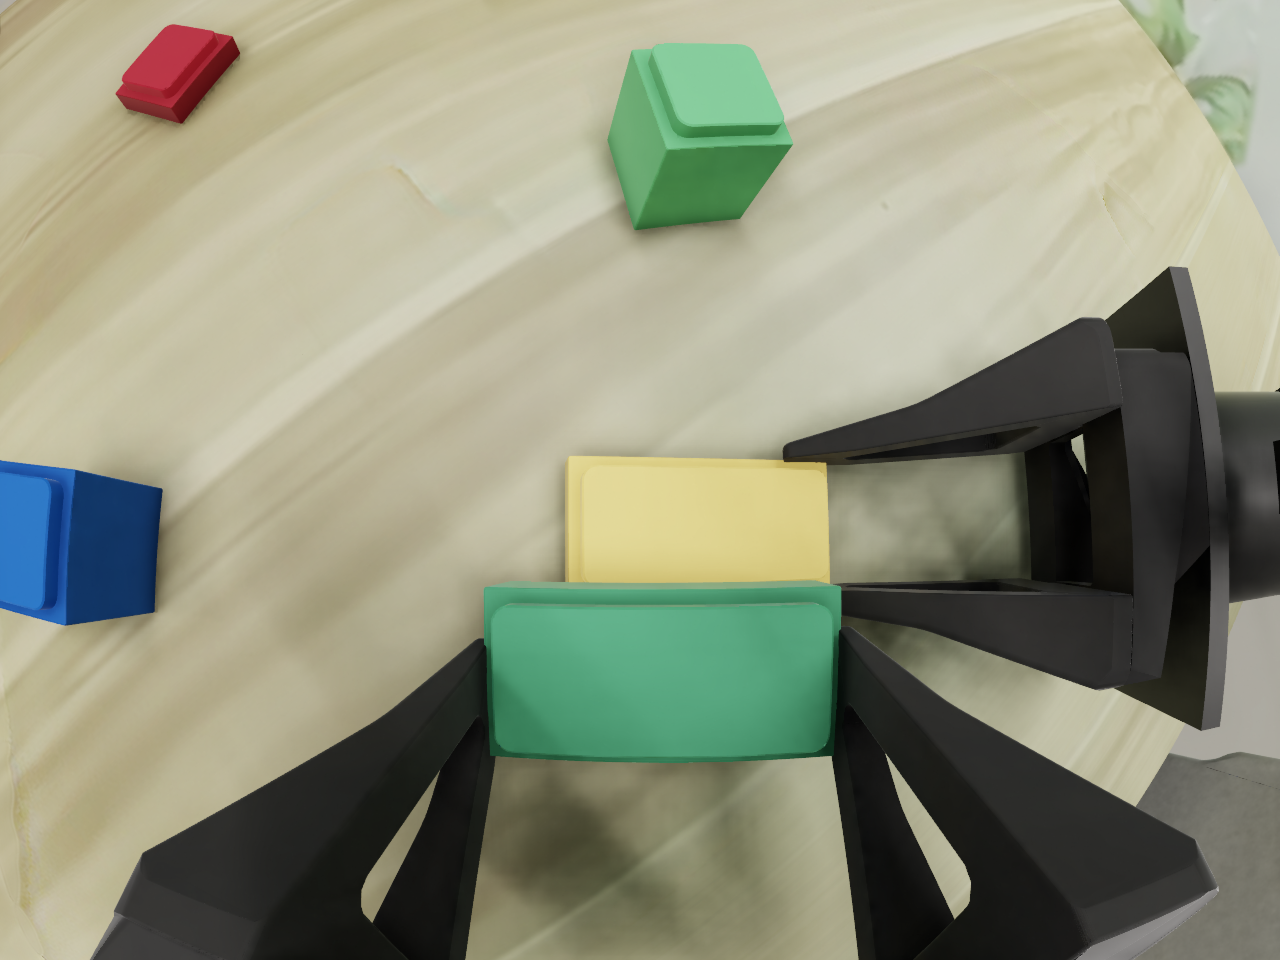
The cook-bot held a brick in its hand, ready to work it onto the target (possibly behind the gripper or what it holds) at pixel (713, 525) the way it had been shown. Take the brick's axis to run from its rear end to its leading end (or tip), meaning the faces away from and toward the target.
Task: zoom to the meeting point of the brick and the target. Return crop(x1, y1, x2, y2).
crop(320, 220, 1010, 910)
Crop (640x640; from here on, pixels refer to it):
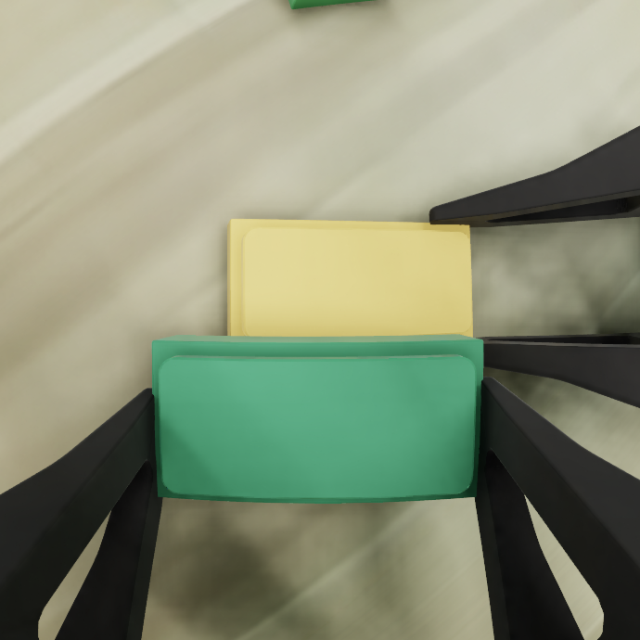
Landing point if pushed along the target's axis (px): [309, 401]
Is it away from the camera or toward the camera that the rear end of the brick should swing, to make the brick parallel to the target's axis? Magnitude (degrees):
Away, 13°
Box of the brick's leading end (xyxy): [175, 333, 460, 470]
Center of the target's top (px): [365, 283]
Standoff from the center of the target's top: 8 mm
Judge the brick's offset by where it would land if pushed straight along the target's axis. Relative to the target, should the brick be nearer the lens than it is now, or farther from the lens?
Farther
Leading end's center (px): [317, 407]
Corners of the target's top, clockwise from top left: [242, 225], [470, 229], [473, 334], [242, 342]
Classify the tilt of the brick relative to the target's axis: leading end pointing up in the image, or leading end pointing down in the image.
Up
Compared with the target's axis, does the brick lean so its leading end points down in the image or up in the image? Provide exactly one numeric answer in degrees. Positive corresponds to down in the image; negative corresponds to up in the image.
-4
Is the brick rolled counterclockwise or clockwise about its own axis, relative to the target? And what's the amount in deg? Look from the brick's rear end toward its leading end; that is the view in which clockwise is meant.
Clockwise, 1°
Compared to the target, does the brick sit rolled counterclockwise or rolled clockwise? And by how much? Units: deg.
Clockwise, 1°
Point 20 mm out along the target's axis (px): [394, 279]
